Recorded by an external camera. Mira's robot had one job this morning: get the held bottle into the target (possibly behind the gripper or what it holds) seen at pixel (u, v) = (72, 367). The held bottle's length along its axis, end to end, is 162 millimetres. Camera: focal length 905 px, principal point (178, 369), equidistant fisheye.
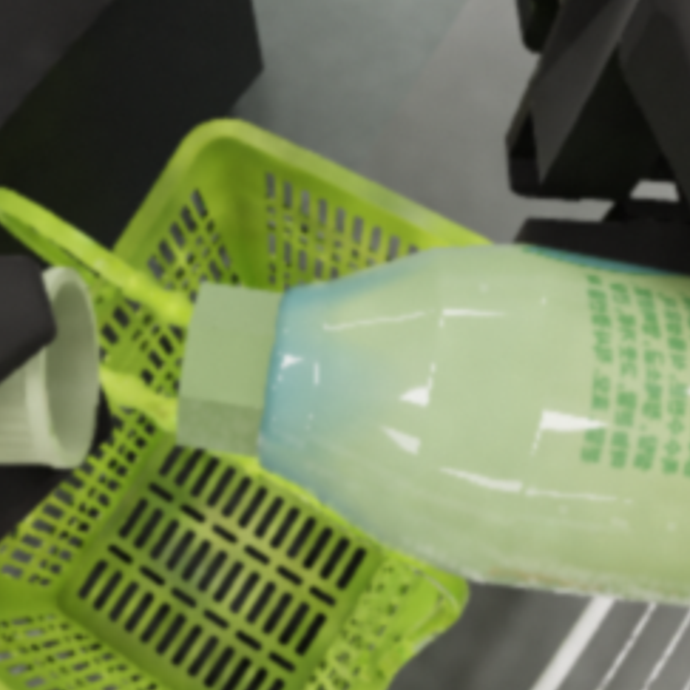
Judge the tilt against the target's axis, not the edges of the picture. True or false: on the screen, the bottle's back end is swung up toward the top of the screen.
False
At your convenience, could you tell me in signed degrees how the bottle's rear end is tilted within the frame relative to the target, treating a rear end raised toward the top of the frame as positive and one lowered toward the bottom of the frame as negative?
-10°
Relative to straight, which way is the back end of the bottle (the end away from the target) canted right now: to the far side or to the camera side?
Far side
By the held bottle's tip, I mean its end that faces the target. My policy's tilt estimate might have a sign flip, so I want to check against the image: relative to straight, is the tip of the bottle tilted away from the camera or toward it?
The tip is tilted toward the camera.
